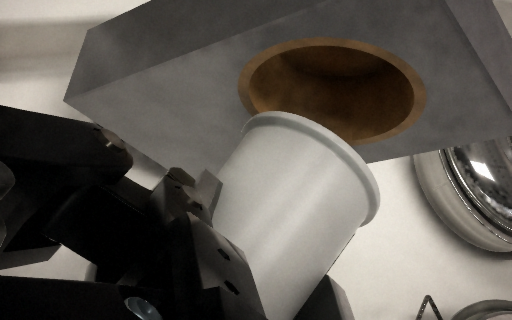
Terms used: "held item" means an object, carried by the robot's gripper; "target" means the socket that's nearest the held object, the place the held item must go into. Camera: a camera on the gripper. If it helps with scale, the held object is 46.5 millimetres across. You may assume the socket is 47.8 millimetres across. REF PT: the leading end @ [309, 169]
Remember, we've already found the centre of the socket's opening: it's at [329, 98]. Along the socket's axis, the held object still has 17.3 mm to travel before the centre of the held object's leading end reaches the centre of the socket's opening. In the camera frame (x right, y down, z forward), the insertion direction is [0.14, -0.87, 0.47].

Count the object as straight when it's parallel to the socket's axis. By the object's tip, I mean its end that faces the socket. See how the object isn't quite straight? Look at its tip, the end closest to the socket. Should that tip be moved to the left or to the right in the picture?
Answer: Left
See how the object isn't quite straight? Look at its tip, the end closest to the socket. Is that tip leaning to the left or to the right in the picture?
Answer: Right
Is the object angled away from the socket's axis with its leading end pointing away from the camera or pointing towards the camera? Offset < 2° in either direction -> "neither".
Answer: Away
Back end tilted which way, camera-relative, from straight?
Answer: Toward the camera.
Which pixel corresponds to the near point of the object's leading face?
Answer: [318, 122]
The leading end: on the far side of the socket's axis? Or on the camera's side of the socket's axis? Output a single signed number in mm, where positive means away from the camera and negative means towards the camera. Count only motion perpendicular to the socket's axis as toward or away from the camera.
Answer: 12.7
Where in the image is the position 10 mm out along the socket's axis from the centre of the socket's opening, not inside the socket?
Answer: [326, 127]
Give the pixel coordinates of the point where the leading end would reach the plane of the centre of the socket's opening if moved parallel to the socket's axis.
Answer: [315, 120]
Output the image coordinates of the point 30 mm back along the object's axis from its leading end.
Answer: [254, 246]
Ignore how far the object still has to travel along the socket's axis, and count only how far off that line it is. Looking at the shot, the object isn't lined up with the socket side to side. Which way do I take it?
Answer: Right
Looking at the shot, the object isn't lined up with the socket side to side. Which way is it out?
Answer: Left
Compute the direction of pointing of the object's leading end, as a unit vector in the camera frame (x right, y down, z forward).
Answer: [0.54, -0.69, 0.48]
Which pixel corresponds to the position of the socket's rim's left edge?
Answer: [248, 90]
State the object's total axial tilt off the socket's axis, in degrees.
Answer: 25°
